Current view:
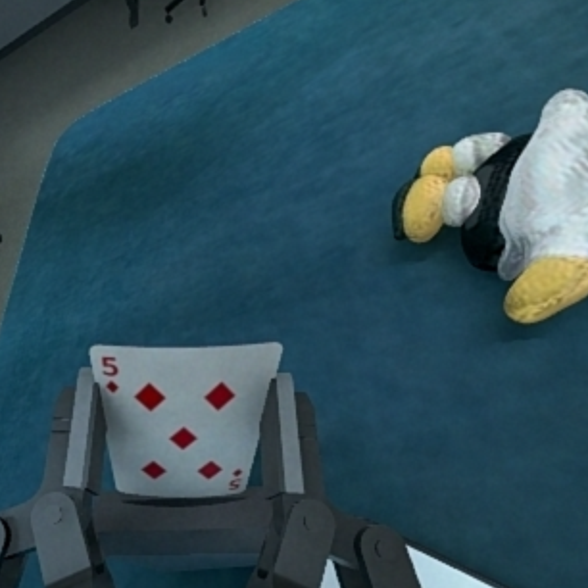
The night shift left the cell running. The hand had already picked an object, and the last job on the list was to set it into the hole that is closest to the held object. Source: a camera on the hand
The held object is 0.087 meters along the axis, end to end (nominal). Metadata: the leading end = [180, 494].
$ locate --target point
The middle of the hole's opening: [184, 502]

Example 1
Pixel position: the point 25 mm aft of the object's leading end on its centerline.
[182, 463]
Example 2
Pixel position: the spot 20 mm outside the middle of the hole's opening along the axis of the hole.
[182, 480]
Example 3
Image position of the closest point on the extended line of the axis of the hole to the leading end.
[184, 499]
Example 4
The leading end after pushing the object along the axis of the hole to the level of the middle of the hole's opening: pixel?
[181, 498]
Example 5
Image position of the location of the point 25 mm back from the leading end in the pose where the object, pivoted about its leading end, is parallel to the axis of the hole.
[177, 464]
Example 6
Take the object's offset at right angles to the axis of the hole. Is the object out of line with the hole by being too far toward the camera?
No
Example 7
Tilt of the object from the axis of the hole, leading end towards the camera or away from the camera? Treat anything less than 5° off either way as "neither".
neither
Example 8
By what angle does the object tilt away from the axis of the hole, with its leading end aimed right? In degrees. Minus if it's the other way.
-4
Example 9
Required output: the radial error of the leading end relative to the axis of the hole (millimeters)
2.7
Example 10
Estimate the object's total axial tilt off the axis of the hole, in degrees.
4
